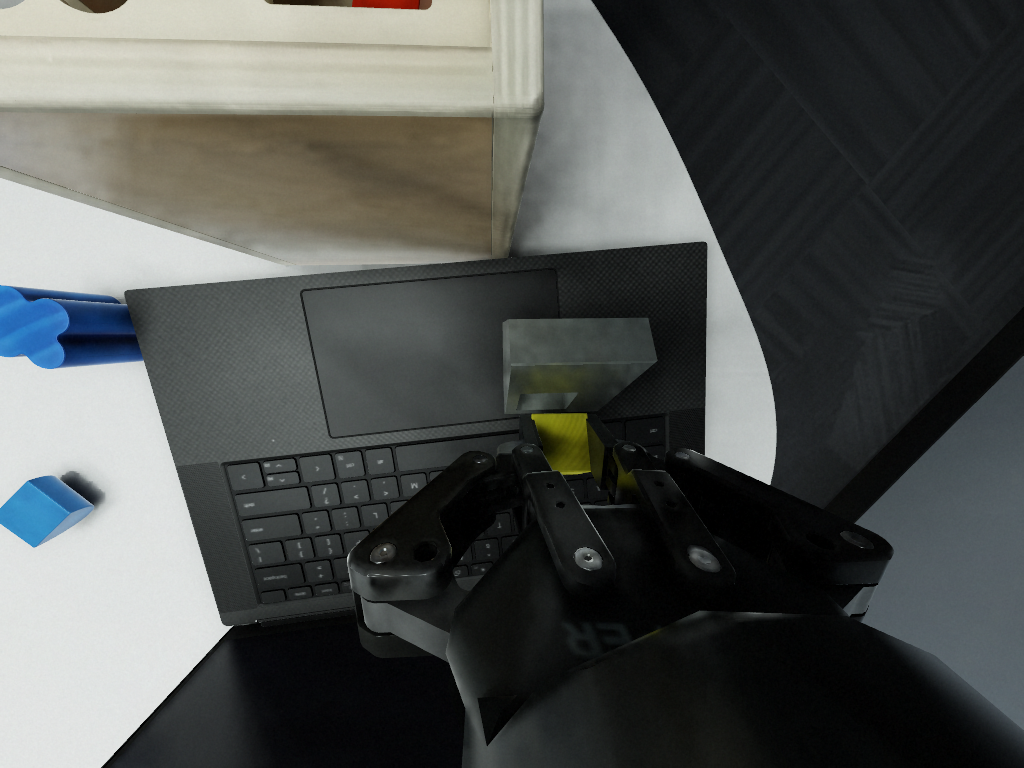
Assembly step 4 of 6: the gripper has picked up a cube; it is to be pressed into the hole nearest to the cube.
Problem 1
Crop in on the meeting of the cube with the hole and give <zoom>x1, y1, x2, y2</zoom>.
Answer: <zoom>490, 360, 630, 500</zoom>
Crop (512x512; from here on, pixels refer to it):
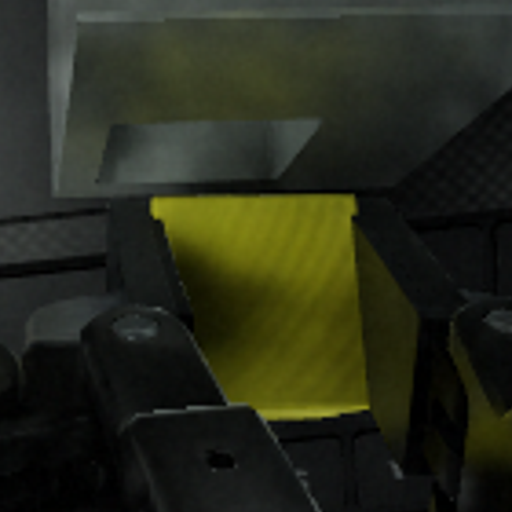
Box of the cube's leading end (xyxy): [132, 193, 357, 236]
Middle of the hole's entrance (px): [201, 154]
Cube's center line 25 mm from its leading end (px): [246, 385]
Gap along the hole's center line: 8.8 mm

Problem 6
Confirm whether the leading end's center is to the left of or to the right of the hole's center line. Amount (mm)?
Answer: Right, 4.3 mm

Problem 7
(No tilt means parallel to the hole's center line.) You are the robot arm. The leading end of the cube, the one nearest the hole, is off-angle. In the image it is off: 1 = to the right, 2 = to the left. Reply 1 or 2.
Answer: 1

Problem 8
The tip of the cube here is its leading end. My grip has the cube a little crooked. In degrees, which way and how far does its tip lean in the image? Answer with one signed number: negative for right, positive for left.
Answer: -2°

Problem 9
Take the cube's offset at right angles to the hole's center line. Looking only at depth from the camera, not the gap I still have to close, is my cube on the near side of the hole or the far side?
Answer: It's on the far side.

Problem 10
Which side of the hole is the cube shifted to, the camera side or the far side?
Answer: The far side, 5.1 mm.
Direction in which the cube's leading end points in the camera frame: [-0.02, -0.95, 0.31]
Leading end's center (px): [235, 216]

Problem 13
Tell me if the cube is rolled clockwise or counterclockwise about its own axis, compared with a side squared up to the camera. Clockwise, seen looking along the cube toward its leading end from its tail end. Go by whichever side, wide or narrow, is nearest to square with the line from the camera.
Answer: Clockwise
